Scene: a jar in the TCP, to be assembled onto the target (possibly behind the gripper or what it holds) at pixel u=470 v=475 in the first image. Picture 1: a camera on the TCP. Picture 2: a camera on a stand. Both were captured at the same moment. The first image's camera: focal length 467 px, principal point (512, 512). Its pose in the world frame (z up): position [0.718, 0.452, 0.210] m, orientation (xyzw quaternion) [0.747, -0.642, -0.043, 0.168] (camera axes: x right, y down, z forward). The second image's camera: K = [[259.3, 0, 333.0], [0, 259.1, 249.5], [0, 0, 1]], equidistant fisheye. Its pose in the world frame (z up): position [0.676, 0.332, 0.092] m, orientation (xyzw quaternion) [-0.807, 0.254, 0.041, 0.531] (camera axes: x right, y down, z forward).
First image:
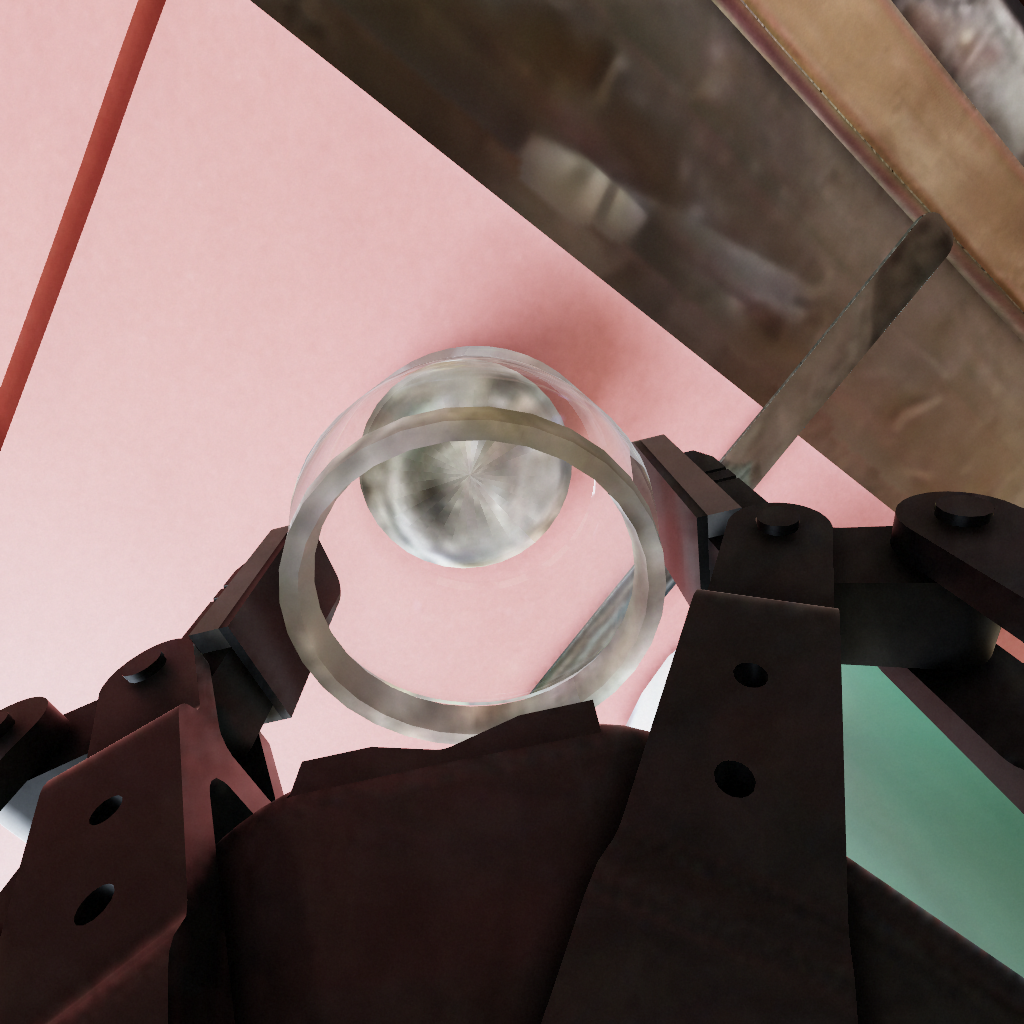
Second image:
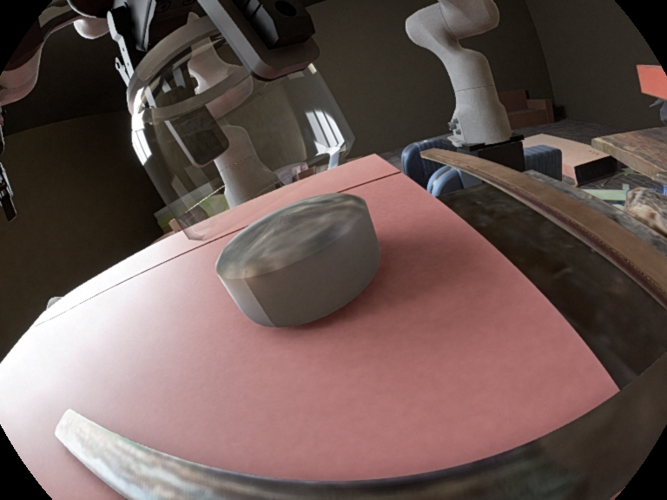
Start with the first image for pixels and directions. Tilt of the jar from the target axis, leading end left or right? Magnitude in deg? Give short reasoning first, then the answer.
Leading end at (479, 481)
50 mm back along its center line: (478, 569)
If it were straight, that would be at (501, 545)
The difference has a component of 23.9 px left
At about 5.13 px/mm, that's 23.9 / 5.13 = 4.7 mm
Its back end leans asin(4.7 / 50) = 5° that way, so its leading end points right
Answer: 5 deg right

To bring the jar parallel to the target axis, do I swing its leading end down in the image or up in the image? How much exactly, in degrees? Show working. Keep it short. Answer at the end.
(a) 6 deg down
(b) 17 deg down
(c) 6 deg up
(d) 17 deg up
Leading end at (479, 481)
50 mm back along its center line: (478, 569)
If it were straight, that would be at (501, 545)
The difference has a component of 23.5 px down in the image
At about 4.73 px/mm, that's 23.5 / 4.73 = 5.0 mm
Its back end leans asin(5.0 / 50) = 6° that way, so its leading end points up in the image
Answer: a

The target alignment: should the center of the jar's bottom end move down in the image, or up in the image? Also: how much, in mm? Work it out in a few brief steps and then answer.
Leading end at (479, 481), target at (470, 475)
Gap along the axis ≈ 11.9 mm
Pushed straight on, it lands at (476, 472)
Its miss has a component of 2.6 px up in the image
Scale that way ≈ 3.07 px/mm
Offset = 2.6 / 3.07 = 0.8 mm
Answer: 0.8 mm down
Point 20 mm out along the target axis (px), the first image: (475, 492)
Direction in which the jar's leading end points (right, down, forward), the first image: [-0.06, -0.40, 0.91]
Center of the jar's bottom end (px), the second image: (273, 191)
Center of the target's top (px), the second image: (281, 217)
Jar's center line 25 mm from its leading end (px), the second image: (242, 138)
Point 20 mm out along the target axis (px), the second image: (262, 173)
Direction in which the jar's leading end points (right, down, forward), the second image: [0.46, 0.80, 0.39]
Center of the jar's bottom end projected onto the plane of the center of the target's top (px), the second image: (284, 216)
